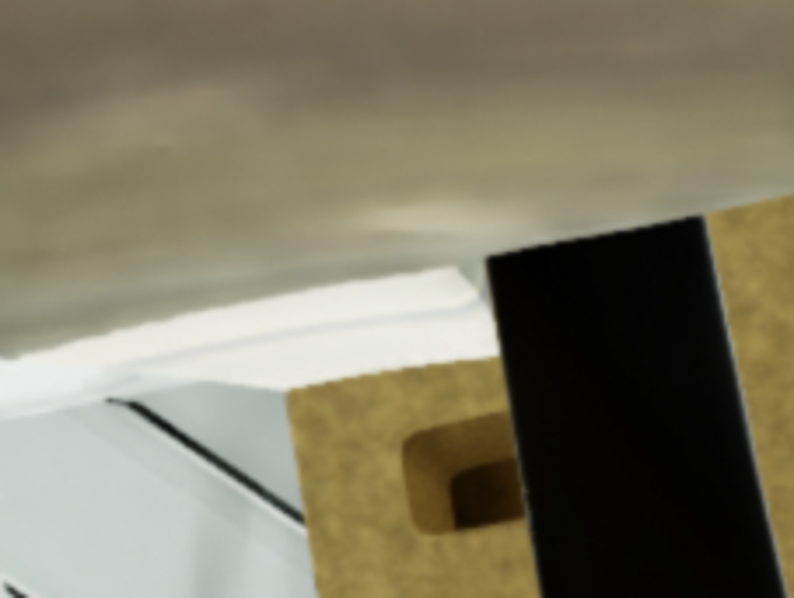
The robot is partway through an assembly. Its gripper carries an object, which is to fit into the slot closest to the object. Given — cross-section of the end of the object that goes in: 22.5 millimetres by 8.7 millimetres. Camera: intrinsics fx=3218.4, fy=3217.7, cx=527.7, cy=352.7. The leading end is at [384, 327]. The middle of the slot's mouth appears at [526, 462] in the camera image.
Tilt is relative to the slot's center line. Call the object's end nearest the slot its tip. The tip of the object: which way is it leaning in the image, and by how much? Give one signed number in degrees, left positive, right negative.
7°
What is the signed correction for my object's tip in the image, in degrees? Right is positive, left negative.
7°
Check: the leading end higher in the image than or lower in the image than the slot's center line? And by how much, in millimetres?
9 mm higher
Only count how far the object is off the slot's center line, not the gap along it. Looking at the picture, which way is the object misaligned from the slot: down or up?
Up
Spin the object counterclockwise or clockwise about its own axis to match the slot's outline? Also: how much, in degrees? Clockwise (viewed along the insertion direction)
1 degree counterclockwise
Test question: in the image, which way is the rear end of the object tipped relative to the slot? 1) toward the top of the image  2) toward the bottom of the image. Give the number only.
2
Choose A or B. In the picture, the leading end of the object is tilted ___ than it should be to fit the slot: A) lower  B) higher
B
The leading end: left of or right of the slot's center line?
left
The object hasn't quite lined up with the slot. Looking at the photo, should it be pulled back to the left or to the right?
It should be pulled back to the right.
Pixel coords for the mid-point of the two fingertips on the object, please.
[201, 339]
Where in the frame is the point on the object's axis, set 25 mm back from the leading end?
[373, 317]
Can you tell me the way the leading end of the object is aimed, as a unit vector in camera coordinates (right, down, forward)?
[-0.01, 0.03, 1.00]
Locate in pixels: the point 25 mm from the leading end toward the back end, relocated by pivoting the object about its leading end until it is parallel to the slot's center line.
[338, 283]
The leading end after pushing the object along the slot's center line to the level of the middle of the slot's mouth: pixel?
[430, 372]
